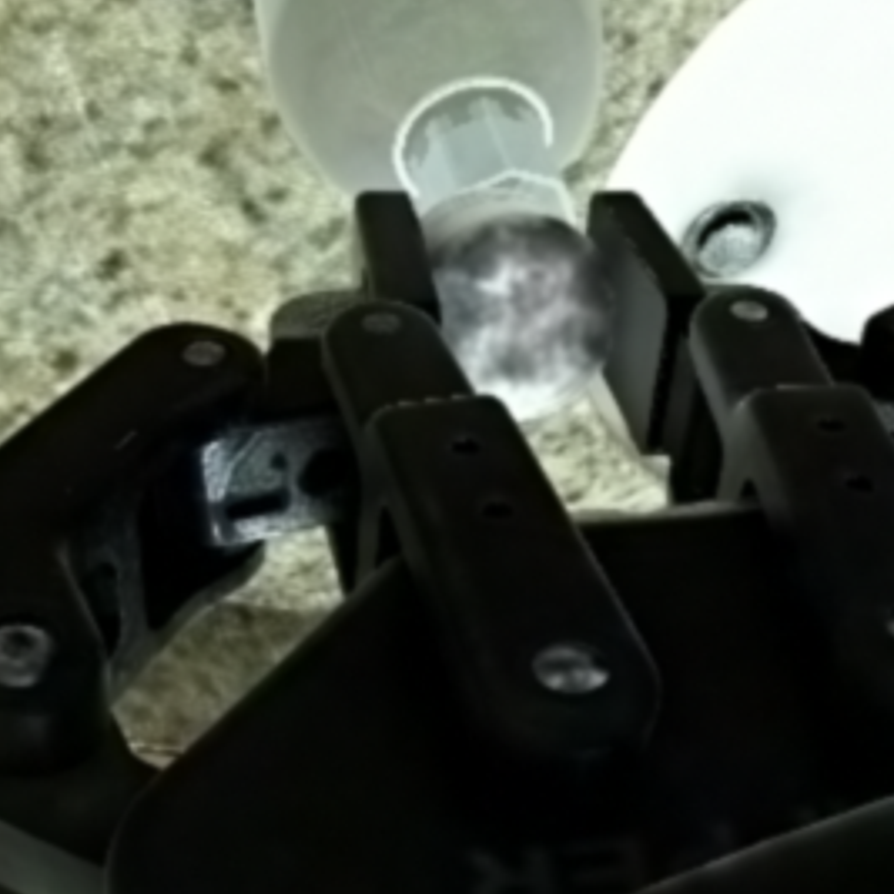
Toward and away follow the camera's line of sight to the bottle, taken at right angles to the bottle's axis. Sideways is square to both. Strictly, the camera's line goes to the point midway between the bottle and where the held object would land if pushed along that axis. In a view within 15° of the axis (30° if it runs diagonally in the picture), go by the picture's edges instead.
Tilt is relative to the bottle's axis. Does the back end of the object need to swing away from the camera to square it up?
Yes
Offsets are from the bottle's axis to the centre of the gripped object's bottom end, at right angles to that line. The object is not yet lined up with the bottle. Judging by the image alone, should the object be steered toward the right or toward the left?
Toward the right
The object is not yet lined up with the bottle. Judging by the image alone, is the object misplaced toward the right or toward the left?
Toward the left
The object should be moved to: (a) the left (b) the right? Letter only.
b
